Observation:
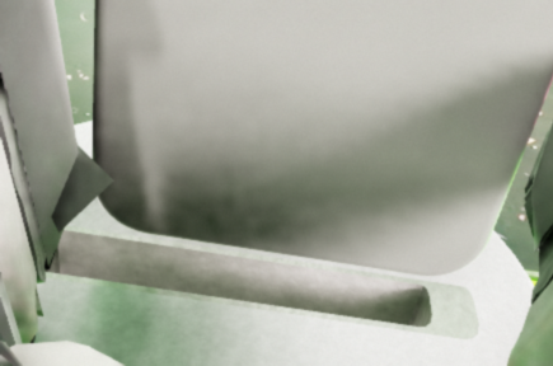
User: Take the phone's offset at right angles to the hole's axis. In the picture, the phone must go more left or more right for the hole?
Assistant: More left
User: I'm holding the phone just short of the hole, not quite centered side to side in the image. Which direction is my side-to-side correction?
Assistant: Leftward.
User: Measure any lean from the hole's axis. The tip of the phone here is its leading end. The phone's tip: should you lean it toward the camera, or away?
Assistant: away
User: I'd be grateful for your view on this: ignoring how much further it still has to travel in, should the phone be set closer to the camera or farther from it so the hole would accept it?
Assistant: closer
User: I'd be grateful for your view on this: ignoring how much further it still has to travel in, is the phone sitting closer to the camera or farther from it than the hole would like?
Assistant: farther
